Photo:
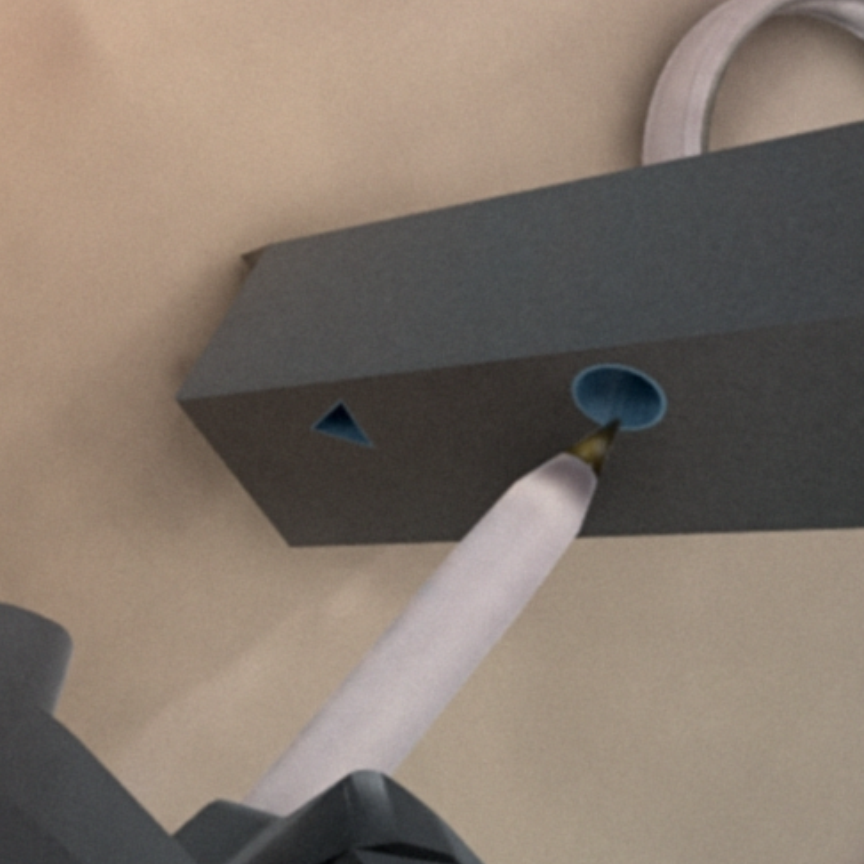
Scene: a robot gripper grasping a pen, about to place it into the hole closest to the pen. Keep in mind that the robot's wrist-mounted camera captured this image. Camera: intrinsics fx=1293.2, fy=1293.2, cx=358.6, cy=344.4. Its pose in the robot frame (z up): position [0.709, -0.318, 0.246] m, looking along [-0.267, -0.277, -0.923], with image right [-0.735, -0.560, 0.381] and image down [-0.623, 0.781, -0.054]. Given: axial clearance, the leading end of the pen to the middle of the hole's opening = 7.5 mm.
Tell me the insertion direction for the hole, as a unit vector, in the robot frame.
[0.00, -0.91, -0.42]

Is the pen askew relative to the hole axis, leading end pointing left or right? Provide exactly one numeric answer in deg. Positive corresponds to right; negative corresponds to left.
18

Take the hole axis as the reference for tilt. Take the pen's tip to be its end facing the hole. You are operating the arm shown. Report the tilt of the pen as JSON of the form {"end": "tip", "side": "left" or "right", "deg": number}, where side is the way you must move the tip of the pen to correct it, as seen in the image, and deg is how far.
{"end": "tip", "side": "left", "deg": 18}

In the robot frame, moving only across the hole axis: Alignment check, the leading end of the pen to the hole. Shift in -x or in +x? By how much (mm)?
2 mm -x

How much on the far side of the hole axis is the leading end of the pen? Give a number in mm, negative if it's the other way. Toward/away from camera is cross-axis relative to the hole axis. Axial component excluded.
-4

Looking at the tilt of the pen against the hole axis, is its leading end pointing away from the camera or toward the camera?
toward

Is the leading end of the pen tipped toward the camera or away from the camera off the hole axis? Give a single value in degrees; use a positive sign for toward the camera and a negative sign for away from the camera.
6

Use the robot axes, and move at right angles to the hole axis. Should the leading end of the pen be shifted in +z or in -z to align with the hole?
-z

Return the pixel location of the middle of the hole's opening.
(618, 397)

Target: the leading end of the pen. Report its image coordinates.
(618, 420)

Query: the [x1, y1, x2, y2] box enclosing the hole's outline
[575, 367, 662, 427]

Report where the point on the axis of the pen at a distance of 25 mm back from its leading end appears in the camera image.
(507, 555)

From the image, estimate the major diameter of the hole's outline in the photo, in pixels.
88

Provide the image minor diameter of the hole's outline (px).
56

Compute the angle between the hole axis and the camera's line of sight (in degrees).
48

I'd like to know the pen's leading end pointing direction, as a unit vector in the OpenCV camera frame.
[0.63, -0.63, 0.46]

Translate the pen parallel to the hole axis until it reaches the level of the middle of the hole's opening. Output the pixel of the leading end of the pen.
(630, 379)
